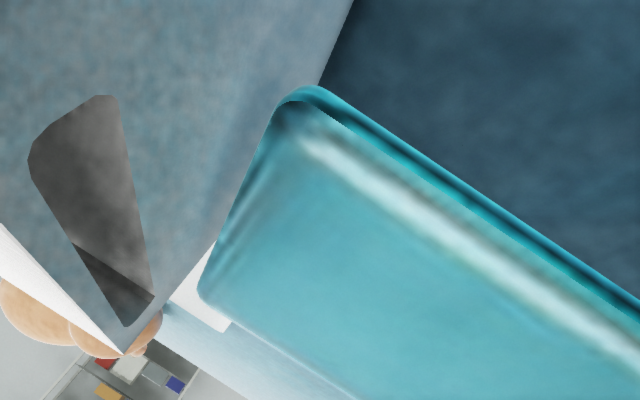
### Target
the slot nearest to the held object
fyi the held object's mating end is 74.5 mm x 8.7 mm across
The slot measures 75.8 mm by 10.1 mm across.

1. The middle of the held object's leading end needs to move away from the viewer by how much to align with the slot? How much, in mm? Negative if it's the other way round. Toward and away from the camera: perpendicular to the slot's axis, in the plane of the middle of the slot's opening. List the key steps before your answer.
Leading end at (227, 214), slot at (123, 264)
Gap along the axis ≈ 6.5 mm
Pushed straight in, it lands at (203, 198)
Its miss has a component of 22.3 px away from the viewer
Scale that way ≈ 1.47 px/mm
Offset = 22.3 / 1.47 = 15.2 mm
Final answer: -15.2
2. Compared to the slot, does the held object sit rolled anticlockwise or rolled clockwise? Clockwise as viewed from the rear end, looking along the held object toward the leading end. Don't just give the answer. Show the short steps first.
Across its leading end, its midline runs from (218, 224) to (236, 204)
Matched to the slot, that would run from (217, 226) to (236, 202)
So it's rolled about 13° clockwise
Final answer: clockwise
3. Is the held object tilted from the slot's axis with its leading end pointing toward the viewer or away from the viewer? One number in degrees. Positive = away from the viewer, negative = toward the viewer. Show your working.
If it were straight, the held object would be seen about 80° from end-on
It's seen about 80° from end-on
Its rear end leans 80 - 80 = 0°
Final answer: 0
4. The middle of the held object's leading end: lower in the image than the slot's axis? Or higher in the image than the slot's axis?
higher
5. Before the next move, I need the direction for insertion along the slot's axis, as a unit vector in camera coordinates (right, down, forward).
[-0.84, -0.55, -0.01]
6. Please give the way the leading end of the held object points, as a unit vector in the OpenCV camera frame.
[-0.84, -0.54, -0.02]
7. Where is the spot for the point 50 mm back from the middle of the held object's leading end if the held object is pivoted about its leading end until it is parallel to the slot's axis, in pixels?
(413, 334)
